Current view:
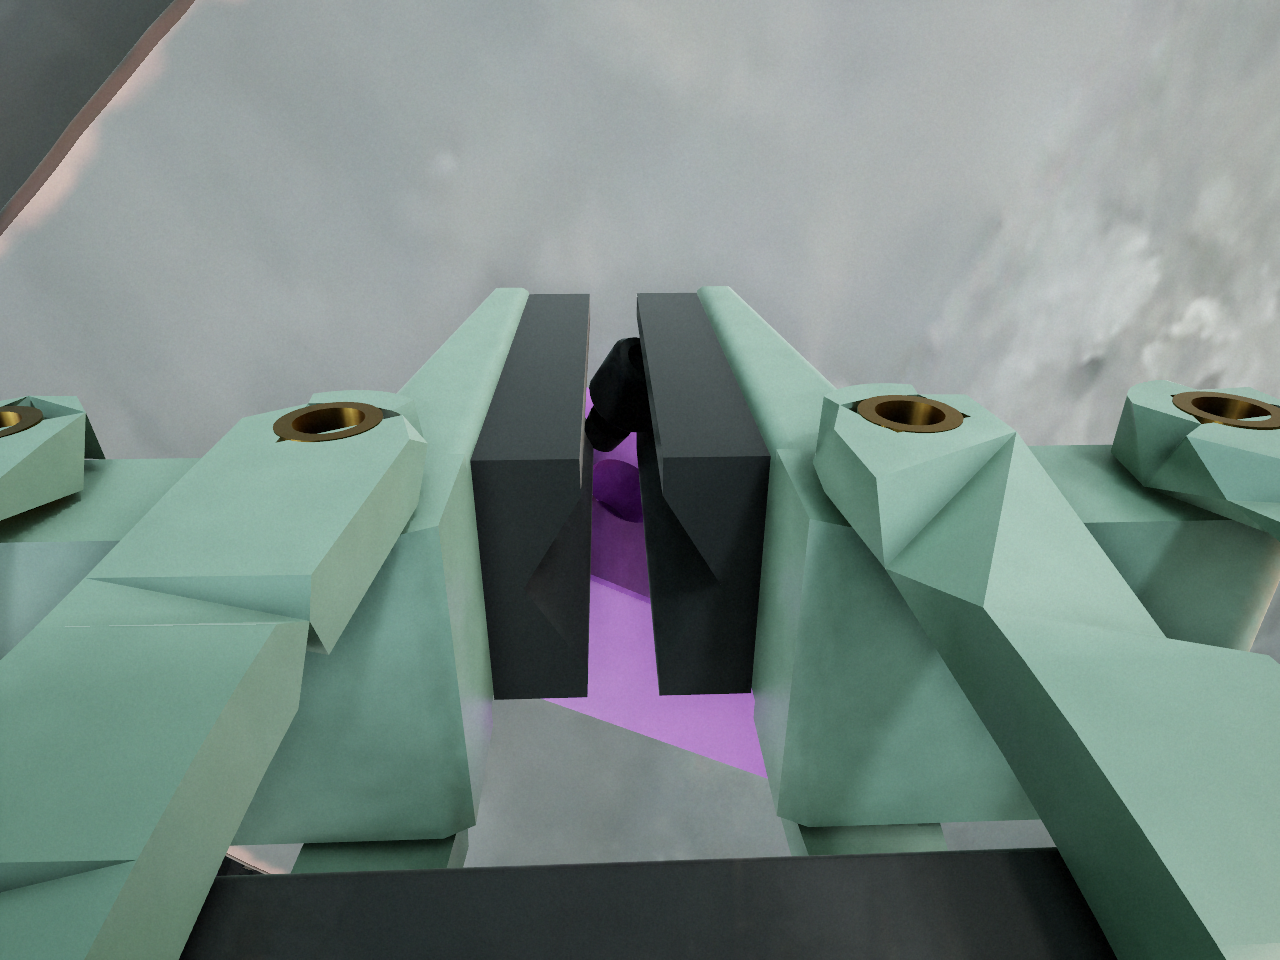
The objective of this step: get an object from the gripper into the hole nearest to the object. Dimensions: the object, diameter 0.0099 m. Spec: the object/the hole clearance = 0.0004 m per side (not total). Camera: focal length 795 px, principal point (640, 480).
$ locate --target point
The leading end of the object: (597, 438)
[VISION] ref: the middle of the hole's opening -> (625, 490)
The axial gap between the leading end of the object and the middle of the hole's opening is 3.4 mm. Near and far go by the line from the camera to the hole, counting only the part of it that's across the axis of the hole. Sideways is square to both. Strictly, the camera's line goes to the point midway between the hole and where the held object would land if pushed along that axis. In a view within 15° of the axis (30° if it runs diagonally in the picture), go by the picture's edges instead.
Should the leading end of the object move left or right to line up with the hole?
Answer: Right
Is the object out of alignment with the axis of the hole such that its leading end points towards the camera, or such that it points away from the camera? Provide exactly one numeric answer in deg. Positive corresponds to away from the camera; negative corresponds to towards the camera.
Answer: 0
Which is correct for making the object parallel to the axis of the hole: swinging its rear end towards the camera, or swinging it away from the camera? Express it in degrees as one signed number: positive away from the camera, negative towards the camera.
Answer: 0
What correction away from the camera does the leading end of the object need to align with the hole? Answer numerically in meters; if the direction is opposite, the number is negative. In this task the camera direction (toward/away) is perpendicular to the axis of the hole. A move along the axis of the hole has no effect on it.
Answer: -0.0015
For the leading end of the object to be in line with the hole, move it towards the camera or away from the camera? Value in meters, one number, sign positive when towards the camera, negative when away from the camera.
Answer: 0.0015
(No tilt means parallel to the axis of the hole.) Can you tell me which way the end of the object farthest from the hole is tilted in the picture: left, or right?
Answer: Right
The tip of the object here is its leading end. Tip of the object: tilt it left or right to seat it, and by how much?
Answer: Right by 2°
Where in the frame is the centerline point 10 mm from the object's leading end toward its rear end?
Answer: (634, 387)
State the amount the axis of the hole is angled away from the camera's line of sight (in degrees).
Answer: 50
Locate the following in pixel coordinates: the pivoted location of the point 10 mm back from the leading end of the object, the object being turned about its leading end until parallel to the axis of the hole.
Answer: (632, 385)
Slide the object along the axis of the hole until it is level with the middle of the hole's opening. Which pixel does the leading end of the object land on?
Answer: (587, 455)
